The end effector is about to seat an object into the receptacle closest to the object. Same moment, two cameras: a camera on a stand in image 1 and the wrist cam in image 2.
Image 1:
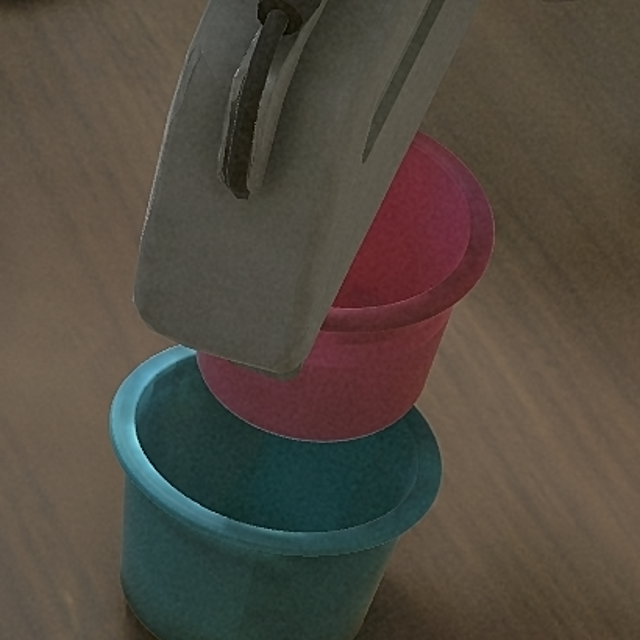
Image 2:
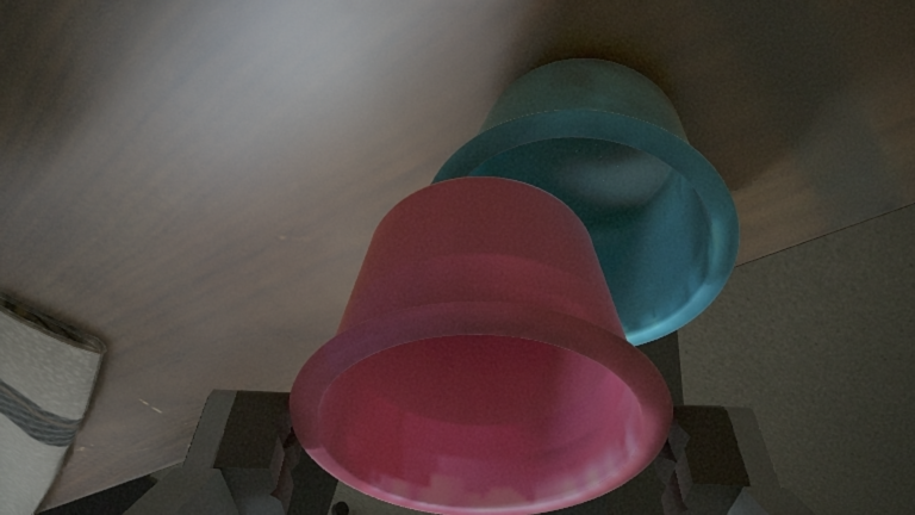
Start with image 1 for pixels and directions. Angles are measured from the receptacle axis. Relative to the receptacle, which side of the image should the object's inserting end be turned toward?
Left
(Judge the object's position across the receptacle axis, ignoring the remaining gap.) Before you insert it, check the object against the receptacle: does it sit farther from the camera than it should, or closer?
Farther
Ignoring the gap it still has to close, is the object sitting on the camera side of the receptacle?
No
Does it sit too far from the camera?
Yes.
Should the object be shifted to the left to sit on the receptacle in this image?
Yes
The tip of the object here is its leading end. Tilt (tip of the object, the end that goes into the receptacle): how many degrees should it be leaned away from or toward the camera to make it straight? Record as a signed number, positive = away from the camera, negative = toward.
-8°
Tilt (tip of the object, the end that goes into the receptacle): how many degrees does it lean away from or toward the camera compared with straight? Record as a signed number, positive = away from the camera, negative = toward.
8°
